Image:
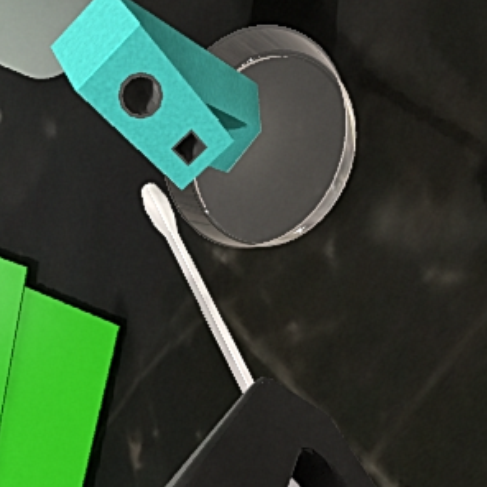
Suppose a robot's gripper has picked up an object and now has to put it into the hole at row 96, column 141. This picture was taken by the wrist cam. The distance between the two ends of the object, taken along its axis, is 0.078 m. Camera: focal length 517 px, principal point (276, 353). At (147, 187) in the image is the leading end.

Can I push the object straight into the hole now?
No. Tilt the object's tail end 2 deg to the right and 3 deg toward the top of the picture, pivoting on its leading end. Move the object 8.4 mm to the right and 5.3 mm toward the top of the picture. Then guide it straight in.
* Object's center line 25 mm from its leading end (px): (188, 267)
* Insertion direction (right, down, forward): [-0.46, -0.71, 0.53]
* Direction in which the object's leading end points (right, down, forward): [-0.42, -0.76, 0.50]
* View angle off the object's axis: 38 deg
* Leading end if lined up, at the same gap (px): (182, 153)
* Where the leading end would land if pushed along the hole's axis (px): (111, 126)
